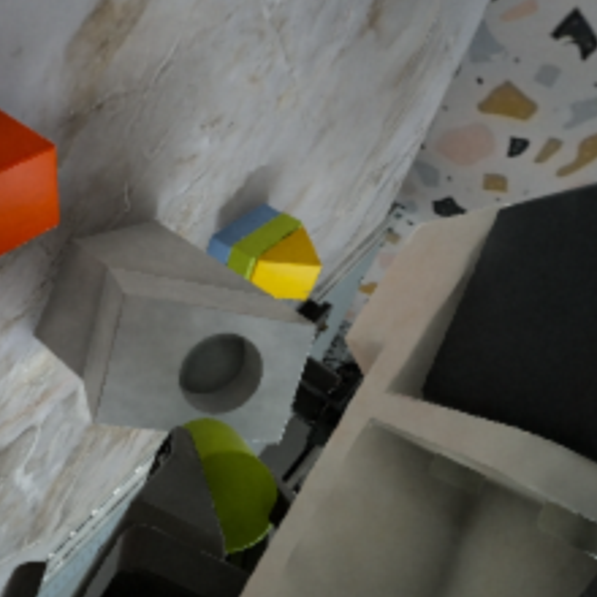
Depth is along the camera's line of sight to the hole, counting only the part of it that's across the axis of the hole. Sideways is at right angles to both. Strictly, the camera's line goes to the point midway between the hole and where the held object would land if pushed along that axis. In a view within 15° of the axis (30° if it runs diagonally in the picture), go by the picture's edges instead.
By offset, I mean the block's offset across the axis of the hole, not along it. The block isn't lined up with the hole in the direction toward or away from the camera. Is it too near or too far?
Too far
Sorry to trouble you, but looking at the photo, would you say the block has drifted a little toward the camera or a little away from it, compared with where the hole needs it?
away
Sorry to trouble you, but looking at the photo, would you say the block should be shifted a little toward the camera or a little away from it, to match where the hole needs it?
toward
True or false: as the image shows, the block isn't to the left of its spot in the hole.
False
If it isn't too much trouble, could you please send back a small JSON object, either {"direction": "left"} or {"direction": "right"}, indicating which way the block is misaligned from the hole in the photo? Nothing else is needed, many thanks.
{"direction": "left"}
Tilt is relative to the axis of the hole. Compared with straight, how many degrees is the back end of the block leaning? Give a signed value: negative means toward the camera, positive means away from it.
-18°
